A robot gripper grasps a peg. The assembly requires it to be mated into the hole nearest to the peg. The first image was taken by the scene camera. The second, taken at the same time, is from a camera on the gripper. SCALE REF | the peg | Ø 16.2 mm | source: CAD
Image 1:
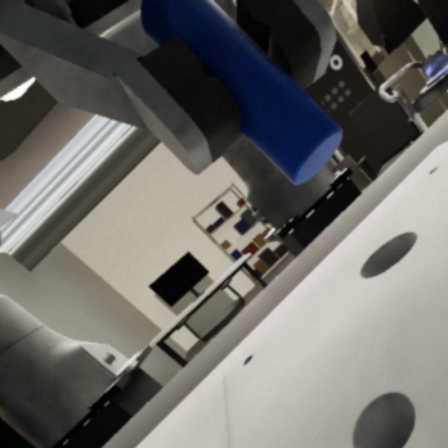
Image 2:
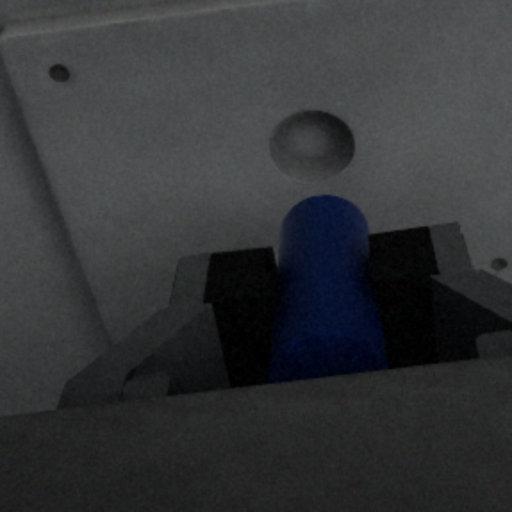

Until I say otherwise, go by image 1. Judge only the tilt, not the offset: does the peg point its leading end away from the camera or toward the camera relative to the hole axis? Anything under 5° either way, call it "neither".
toward

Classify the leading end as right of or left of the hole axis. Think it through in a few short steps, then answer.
Leading end at (319, 159), hole at (387, 254)
Gap along the axis ≈ 28.5 mm
Pushed straight in, it lands at (392, 250)
Its miss has a component of 6.7 px right
Scale that way ≈ 4.02 px/mm
Offset = 6.7 / 4.02 = 1.7 mm
Answer: right

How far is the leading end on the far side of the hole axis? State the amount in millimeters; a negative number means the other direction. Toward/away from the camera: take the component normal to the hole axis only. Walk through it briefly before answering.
Image 1: leading end at (319, 159), hole at (387, 254)
Image 2: leading end at (325, 235), hole at (312, 147)
Let g be the gap along the axis, d the offset away from image 1's camera, and s the offset to the right in image 1
s ≈ 1.7 mm
In image 1 it looks 27.0 mm out along the axis: 0.94 g + 0.33 d = 27.0
In image 2 it looks 15.9 mm out along the axis: 0.55 g - 0.79 d + 0.28 s = 15.9
Solving: g = 28.6 mm, d = 0.4 mm
Answer: 0.4
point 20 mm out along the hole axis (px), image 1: (337, 193)
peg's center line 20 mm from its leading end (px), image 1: (258, 98)
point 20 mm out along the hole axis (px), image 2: (314, 206)
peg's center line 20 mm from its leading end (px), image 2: (326, 286)
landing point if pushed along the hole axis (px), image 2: (320, 148)

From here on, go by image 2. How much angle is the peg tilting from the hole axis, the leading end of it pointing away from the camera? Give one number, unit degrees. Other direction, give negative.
15
